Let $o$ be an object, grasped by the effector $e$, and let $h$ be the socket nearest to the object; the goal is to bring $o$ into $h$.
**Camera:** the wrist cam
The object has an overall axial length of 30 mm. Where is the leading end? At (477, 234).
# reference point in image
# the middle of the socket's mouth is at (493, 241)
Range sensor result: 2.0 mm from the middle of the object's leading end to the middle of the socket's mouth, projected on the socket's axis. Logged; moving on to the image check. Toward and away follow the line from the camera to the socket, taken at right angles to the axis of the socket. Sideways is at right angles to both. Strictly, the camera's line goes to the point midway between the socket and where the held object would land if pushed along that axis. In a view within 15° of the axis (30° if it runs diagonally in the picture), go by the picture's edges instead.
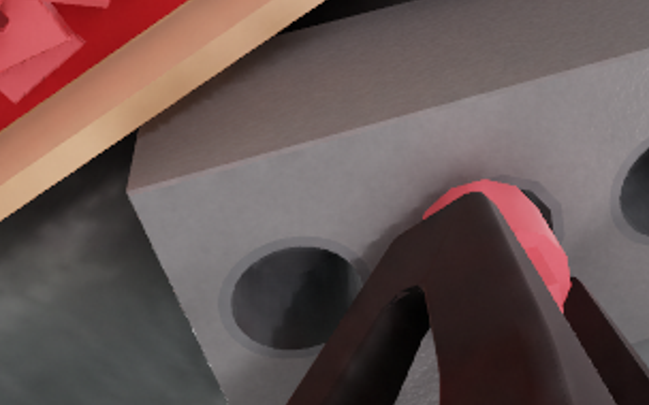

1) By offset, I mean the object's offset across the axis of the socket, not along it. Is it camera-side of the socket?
Yes.
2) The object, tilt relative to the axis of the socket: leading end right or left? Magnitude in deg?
0.7° right
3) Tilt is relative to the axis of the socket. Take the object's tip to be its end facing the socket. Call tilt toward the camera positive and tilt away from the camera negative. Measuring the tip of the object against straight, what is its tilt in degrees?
-4.8°
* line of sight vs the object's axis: 33.3°
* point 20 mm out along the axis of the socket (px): (543, 335)
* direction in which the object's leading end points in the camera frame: [-0.21, -0.43, 0.88]
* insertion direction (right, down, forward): [-0.26, -0.48, 0.84]
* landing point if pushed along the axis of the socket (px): (473, 226)
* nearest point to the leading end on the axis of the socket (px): (497, 249)
